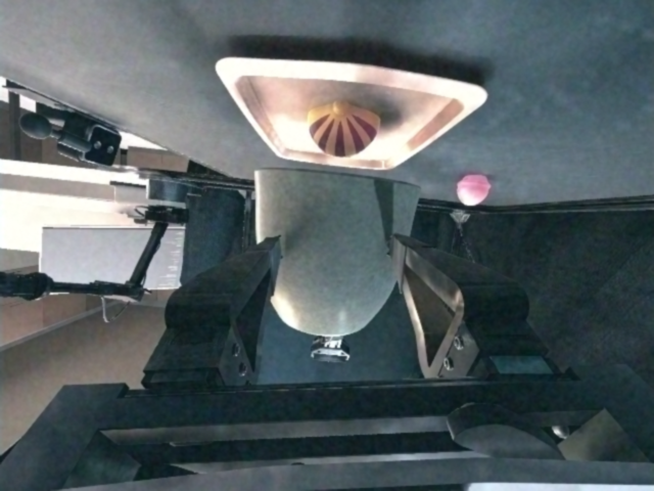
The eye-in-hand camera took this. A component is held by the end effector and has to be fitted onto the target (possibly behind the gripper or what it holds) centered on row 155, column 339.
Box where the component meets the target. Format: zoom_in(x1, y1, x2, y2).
zoom_in(230, 90, 480, 340)
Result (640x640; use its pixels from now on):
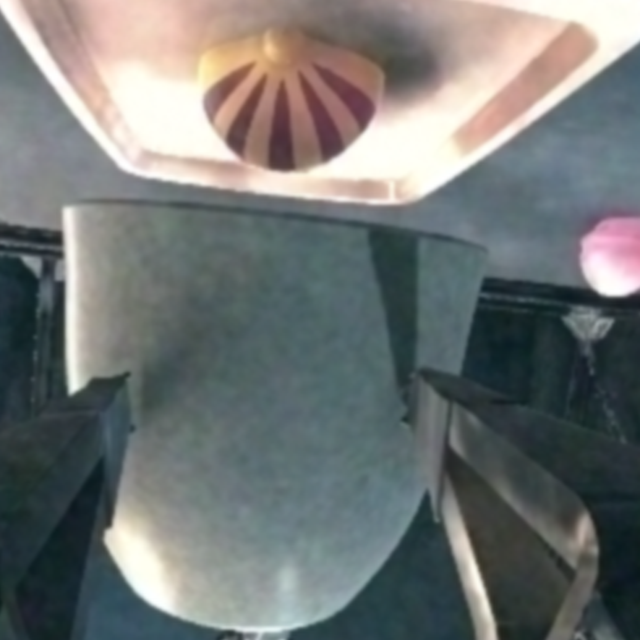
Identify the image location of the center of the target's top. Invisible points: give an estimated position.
(279, 167)
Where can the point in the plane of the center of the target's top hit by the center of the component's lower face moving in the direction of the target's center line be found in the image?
(282, 160)
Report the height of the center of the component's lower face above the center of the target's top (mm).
20.5 mm
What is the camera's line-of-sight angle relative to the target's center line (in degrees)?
76°
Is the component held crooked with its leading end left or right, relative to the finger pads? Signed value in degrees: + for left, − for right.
-6
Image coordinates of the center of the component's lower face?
(274, 230)
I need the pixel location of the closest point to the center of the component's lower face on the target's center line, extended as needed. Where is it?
(272, 234)
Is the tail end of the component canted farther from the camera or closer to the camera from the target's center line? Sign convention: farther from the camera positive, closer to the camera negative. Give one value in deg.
+4
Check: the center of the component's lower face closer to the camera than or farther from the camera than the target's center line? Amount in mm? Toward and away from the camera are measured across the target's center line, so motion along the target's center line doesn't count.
Unclear from this view: somewhere between 19.0 mm closer and 5.0 mm closer. I'd look again from closer, or from another side.
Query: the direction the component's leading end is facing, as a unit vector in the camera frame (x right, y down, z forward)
[0.10, -0.98, -0.18]
